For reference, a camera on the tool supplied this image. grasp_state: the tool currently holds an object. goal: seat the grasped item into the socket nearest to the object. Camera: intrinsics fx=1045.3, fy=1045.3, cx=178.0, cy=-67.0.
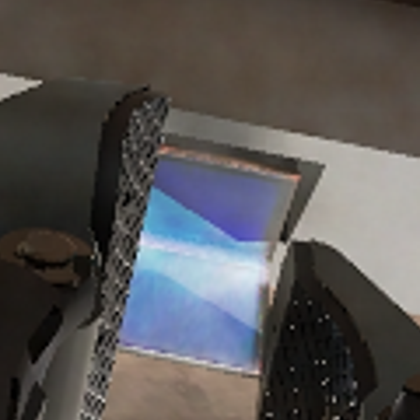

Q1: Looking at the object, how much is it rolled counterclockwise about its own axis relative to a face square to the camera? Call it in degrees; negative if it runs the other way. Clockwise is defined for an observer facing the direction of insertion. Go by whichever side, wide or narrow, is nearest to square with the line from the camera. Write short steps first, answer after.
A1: Across its leading end, its midline runs from (135, 191) to (282, 221)
Square to the camera, that would run from (134, 200) to (284, 213)
So it's rolled about 9° clockwise
Answer: -9
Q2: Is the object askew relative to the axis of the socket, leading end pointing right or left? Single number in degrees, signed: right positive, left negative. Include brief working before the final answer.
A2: Leading end at (209, 206)
10 mm back along its center line: (205, 260)
If it were straight, that would be at (203, 270)
The difference has a component of 1.3 px right
At about 7.53 px/mm, that's 1.3 / 7.53 = 0.2 mm
Its back end leans asin(0.2 / 10) = 1° that way, so its leading end points left
Answer: -1
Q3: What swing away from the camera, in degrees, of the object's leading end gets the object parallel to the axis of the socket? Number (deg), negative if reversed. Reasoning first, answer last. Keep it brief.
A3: If it were straight, the object would be seen about 57° from end-on
It's seen about 43° from end-on
Its back end leans 57 - 43 = 14° towards the camera, so its leading end points away from the camera
Answer: -14
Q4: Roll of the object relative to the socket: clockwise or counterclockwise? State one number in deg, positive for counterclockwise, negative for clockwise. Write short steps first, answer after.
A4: Across its leading end, its midline runs from (135, 191) to (282, 221)
Matched to the socket, that would run from (136, 191) to (282, 222)
So it's rolled about 1° counterclockwise
Answer: 1
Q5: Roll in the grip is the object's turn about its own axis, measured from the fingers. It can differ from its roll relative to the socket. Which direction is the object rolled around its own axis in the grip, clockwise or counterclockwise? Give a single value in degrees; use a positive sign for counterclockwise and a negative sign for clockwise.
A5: 0
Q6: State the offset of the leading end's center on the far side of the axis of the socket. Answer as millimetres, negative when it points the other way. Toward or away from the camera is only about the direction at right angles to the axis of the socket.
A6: -7.6
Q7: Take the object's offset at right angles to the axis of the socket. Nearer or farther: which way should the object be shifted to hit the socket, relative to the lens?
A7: Farther
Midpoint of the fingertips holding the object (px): (196, 259)
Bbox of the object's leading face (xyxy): [124, 138, 299, 270]
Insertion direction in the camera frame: [0.11, -0.66, 0.74]
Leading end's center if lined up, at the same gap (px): (225, 238)
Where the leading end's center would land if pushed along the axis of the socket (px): (214, 159)
